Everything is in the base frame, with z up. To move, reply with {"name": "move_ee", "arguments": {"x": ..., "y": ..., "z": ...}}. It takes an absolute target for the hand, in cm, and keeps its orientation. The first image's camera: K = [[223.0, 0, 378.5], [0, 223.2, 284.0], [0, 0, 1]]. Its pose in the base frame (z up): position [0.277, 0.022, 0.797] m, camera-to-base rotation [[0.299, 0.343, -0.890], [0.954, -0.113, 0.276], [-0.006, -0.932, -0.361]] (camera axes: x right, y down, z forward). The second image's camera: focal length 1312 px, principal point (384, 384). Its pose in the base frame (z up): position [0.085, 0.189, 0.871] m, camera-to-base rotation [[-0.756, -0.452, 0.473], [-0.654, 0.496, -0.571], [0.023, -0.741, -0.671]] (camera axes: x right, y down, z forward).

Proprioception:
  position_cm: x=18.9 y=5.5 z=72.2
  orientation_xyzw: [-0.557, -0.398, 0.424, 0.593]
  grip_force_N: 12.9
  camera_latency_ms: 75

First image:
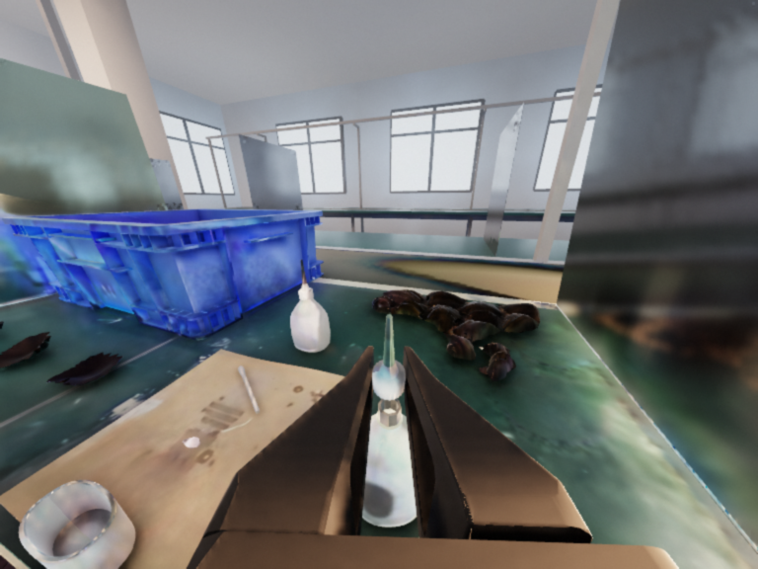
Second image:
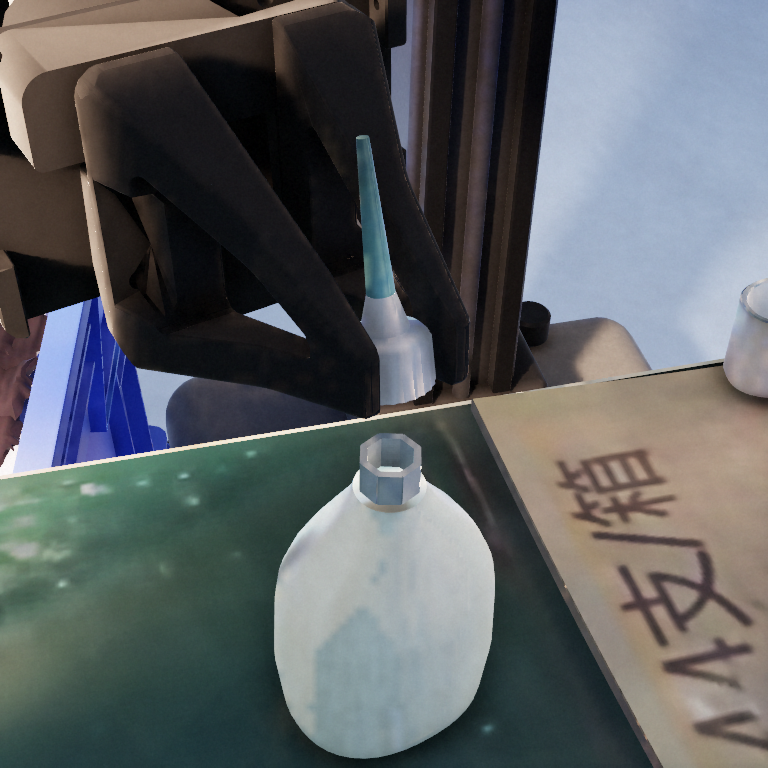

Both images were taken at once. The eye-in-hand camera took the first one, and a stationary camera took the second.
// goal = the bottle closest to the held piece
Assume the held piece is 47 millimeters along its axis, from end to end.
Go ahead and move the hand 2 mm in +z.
{"name": "move_ee", "arguments": {"x": 18.9, "y": 5.5, "z": 72.4}}

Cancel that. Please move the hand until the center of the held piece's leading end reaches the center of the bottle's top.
{"name": "move_ee", "arguments": {"x": 18.8, "y": 5.6, "z": 70.6}}

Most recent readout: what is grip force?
12.9 N
